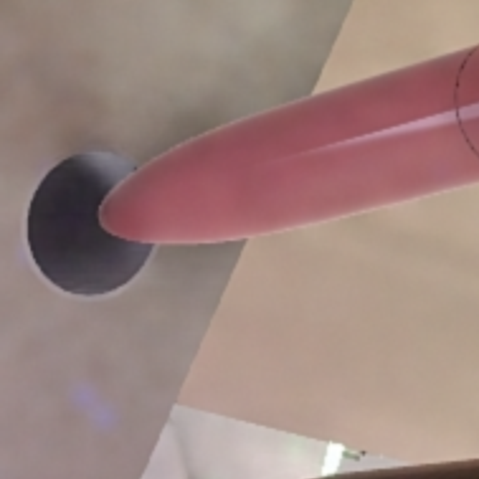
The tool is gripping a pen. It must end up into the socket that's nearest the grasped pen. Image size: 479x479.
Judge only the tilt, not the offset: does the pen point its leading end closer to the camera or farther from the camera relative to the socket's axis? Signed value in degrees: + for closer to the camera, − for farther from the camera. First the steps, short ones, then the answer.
If it were straight, the pen would be seen about 33° from end-on
It's seen about 31° from end-on
Its tail end leans 33 - 31 = 2° closer to the camera, so its leading end points farther from the camera
So: -2
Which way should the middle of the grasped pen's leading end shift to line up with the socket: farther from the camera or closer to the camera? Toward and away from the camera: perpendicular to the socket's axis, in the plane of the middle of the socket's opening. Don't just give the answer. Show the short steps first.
Leading end at (114, 215), socket at (94, 223)
Gap along the axis ≈ 0.9 mm
Pushed straight in, it lands at (108, 215)
Its miss has a component of 14.3 px farther from the camera
Scale that way ≈ 10.14 px/mm
Offset = 14.3 / 10.14 = 1.4 mm
So: Closer
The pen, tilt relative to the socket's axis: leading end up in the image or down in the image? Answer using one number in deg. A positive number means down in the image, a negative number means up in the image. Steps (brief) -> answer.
Leading end at (114, 215)
30 mm back along its center line: (312, 160)
If it were straight, that would be at (328, 210)
The difference has a component of 50.0 px up in the image
At about 12.32 px/mm, that's 50.0 / 12.32 = 4.1 mm
Its tail end leans asin(4.1 / 30) = 8° that way, so its leading end points down in the image
So: 8
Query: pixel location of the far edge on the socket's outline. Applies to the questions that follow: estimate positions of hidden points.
(157, 221)
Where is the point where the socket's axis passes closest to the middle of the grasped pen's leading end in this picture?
(99, 223)
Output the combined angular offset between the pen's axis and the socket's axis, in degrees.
8
